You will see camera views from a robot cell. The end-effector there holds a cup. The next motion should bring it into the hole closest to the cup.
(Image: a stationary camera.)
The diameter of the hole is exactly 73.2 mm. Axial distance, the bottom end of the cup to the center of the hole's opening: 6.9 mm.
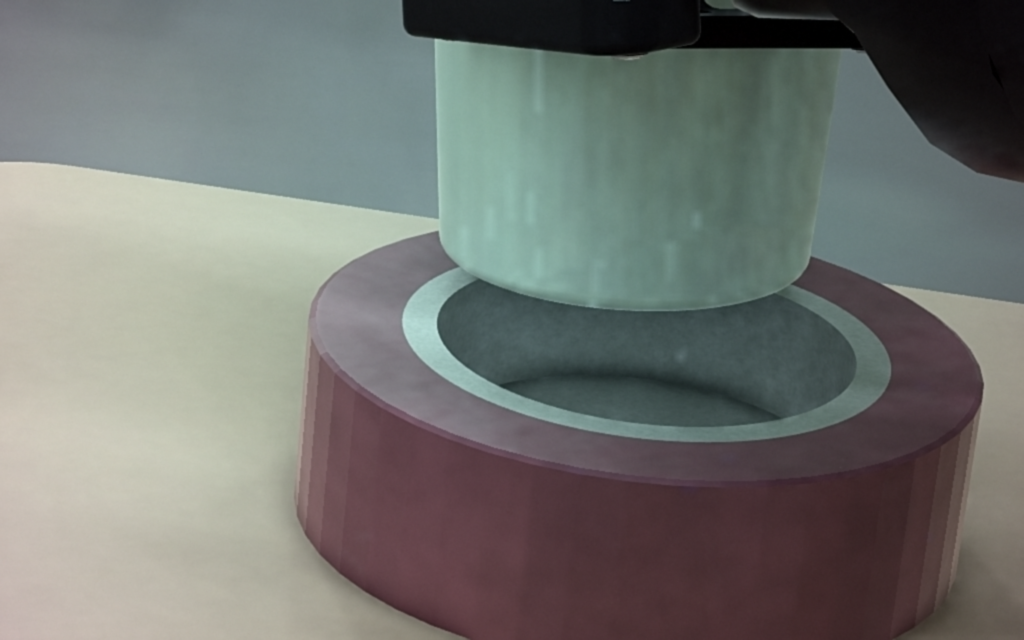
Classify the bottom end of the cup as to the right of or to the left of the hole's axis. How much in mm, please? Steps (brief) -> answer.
Lower end at x=623, y=255, hole at x=646, y=340
Gap along the axis ≈ 6.9 mm
Pushed straight in, it lands at x=619, y=291
Its miss has a component of 32.6 px to the left
Scale that way ≈ 5.68 px/mm
Offset = 32.6 / 5.68 = 5.7 mm
So: 5.7 mm left
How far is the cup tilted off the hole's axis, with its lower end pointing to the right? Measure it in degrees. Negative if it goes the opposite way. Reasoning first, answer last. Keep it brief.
Lower end at x=623, y=255
30 mm back along its center line: x=634, y=93
If it were straight, that would be at x=641, y=96
The difference has a component of 7.8 px to the left
At about 5.71 px/mm, that's 7.8 / 5.71 = 1.4 mm
Its rear end leans asin(1.4 / 30) = 3° that way, so its lower end points to the right
So: 3
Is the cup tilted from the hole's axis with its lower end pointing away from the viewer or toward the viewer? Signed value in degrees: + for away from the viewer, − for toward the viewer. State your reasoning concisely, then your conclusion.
Lower end at x=623, y=255
30 mm back along its center line: x=634, y=93
If it were straight, that would be at x=641, y=96
The difference has a component of 3.0 px away from the viewer
At about 1.83 px/mm, that's 3.0 / 1.83 = 1.6 mm
Its rear end leans asin(1.6 / 30) = 3° that way, so its lower end points toward the viewer
So: -3
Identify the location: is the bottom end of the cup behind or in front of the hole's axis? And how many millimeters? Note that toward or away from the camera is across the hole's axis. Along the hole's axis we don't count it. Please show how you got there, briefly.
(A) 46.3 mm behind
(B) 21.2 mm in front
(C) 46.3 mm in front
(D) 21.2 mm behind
Lower end at x=623, y=255, hole at x=646, y=340
Gap along the axis ≈ 6.9 mm
Pushed straight in, it lands at x=619, y=291
Its miss has a component of 45.0 px away from the viewer
Scale that way ≈ 2.12 px/mm
Offset = 45.0 / 2.12 = 21.2 mm
So: D
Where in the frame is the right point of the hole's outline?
x=856, y=364
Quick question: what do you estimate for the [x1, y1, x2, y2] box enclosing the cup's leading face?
[440, 201, 805, 314]
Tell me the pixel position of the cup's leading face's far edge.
x=630, y=202
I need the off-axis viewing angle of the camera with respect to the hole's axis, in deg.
68
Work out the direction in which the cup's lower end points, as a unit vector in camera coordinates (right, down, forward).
[-0.05, 0.94, 0.32]
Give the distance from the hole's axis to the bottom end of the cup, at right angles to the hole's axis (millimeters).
22.0
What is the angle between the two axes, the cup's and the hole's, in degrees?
4
